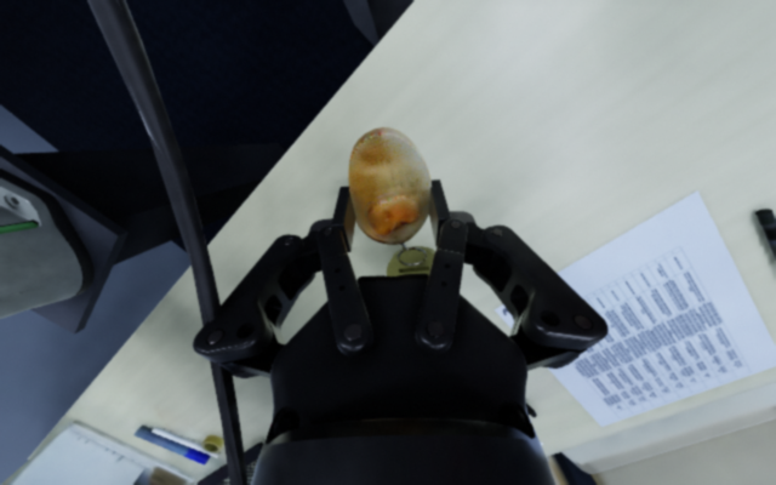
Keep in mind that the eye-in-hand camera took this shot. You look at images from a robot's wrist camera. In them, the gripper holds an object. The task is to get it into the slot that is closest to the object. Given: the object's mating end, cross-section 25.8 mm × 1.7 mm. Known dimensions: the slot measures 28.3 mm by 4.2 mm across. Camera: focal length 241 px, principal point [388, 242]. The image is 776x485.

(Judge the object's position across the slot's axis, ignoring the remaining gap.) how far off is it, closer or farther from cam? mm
farther, 2.4 mm

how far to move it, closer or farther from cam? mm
closer, 2.4 mm
